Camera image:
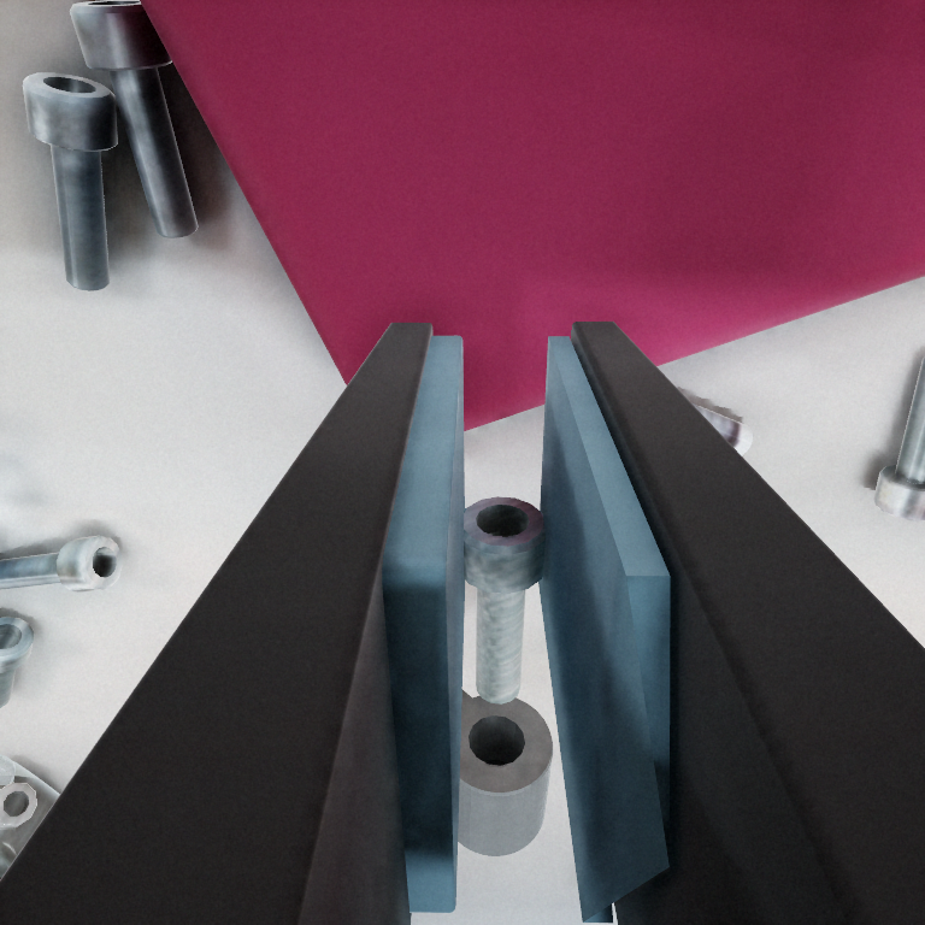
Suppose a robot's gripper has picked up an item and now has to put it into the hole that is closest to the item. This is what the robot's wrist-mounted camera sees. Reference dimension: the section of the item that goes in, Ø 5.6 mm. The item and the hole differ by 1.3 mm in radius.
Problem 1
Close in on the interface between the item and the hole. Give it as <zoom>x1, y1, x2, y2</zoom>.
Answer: <zoom>190, 395, 720, 925</zoom>
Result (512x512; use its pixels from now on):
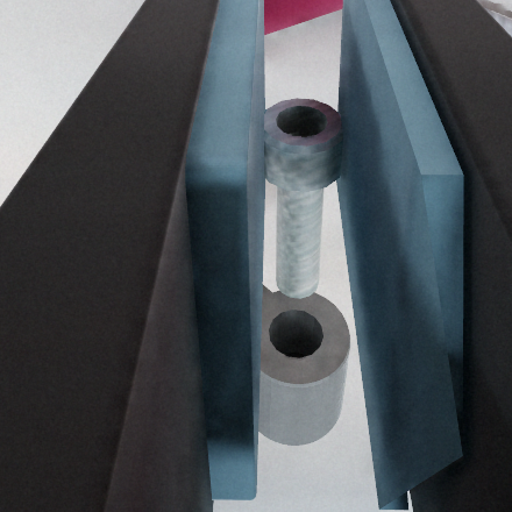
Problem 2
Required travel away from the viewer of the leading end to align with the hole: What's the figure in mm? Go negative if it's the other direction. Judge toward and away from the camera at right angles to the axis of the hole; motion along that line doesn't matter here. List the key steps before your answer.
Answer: Leading end at (297,283), hole at (296,332)
Gap along the axis ≈ 17.2 mm
Pushed straight in, it lands at (292,363)
Its miss has a component of 30.5 px toward the viewer
Scale that way ≈ 6.17 px/mm
Offset = 30.5 / 6.17 = 4.9 mm
Final answer: 4.9
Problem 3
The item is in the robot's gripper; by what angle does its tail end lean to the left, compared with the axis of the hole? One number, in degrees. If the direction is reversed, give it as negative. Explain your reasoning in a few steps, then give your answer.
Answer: Leading end at (297,283)
20 mm back along its center line: (300,163)
If it were straight, that would be at (304,164)
The difference has a component of 3.6 px to the left
At about 8.93 px/mm, that's 3.6 / 8.93 = 0.4 mm
Its tail end leans asin(0.4 / 20) = 1° that way, so its leading end points to the right
Final answer: 1
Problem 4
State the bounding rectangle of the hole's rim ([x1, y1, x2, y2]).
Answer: [269, 309, 322, 357]
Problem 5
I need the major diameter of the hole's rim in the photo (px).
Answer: 54 px
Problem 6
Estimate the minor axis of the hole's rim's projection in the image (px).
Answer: 47 px
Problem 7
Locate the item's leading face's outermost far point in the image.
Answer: (298,265)
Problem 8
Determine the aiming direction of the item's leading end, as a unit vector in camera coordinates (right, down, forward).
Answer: [0.01, 0.85, 0.53]
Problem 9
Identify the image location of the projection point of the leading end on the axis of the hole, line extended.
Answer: (300,253)
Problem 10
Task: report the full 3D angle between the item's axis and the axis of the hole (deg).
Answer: 1 degree
